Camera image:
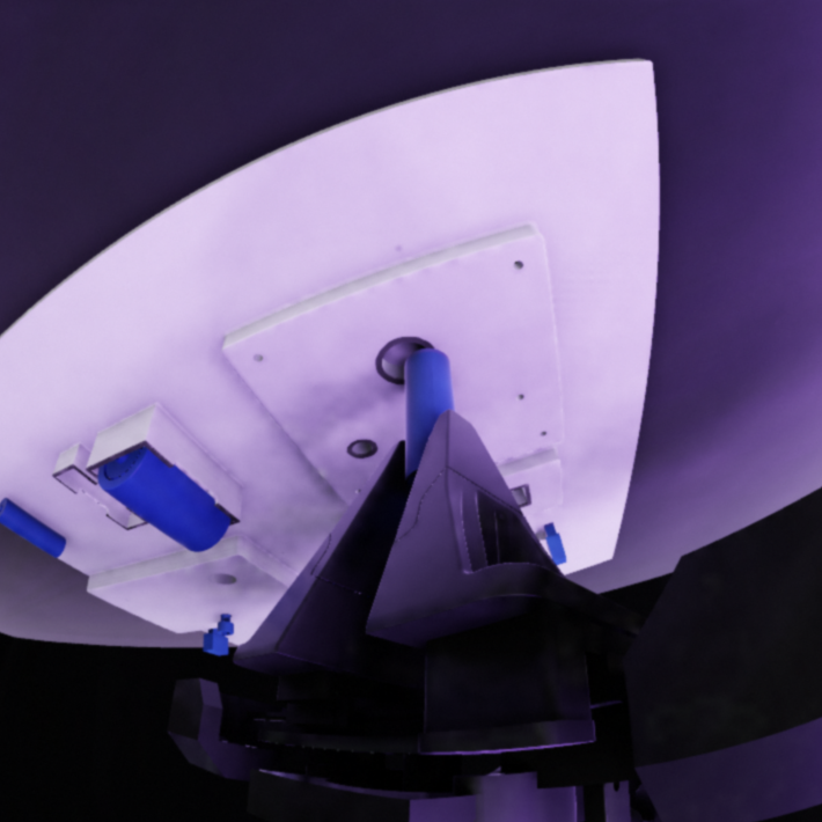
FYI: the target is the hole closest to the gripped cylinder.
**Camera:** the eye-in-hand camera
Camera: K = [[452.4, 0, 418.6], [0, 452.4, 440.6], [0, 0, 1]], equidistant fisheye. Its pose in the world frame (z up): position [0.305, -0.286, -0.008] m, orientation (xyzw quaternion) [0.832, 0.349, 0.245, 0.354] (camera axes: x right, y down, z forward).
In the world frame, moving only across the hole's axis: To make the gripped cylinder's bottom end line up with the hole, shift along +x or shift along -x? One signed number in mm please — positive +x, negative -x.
-4.3
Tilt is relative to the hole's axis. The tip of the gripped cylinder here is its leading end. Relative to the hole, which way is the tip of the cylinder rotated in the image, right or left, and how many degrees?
Right, 7 degrees
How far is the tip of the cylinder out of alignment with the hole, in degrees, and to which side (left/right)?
7 degrees, right
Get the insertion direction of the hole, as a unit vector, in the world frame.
[0.00, 0.00, -1.00]
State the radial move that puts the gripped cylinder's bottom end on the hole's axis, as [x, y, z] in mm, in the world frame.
[-4.3, -5.5, 0.0]
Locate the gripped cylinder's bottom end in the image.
(427, 364)
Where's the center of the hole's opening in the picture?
(406, 361)
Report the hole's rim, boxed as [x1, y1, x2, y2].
[382, 342, 430, 379]
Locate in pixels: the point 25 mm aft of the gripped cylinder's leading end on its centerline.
(431, 418)
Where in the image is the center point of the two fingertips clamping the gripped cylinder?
(433, 430)
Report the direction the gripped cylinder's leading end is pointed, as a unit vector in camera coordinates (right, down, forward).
[-0.03, -0.78, 0.63]
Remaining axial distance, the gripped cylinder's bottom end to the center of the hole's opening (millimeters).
3.3 mm
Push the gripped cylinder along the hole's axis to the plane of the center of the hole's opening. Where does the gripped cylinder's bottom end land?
(425, 358)
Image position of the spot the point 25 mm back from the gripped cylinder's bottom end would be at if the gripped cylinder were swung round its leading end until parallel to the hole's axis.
(441, 417)
